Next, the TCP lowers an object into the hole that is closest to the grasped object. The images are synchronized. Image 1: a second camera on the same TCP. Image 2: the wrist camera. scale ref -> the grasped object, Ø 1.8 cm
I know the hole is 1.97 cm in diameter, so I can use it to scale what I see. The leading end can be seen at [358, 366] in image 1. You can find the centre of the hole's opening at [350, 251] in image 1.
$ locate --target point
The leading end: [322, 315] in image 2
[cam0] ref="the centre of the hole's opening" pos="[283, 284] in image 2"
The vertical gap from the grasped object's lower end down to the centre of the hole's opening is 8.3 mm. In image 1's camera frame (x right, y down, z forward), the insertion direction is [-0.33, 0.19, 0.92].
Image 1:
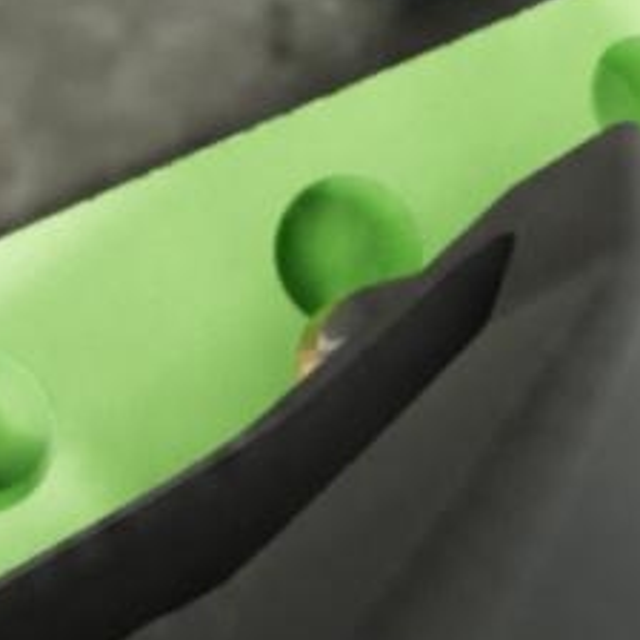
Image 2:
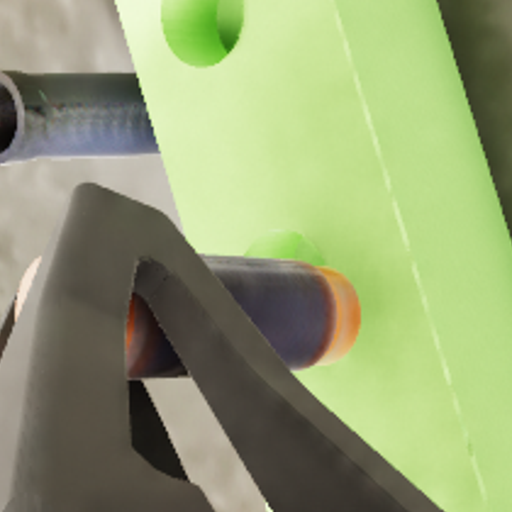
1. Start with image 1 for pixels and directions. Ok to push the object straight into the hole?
No. Tilt the object's rear end 3.7 degrees toward the bottom of the picture and 8.3 degrees toward the viewer, pivoting on its leading end. Move the object 14.0 mm toward the top of the picture and 2.6 mm away from the viewer. Then slide it straight in.
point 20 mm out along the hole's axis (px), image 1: [406, 238]
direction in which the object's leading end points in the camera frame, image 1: [-0.46, 0.25, 0.85]
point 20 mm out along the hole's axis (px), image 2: [212, 299]
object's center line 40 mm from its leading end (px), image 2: [149, 314]
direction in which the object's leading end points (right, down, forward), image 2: [0.66, 0.00, 0.75]
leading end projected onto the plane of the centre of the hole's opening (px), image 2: [349, 308]
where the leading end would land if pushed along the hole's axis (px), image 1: [337, 364]

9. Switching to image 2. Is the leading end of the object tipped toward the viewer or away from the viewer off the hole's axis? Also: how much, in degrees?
toward, 0.9 degrees
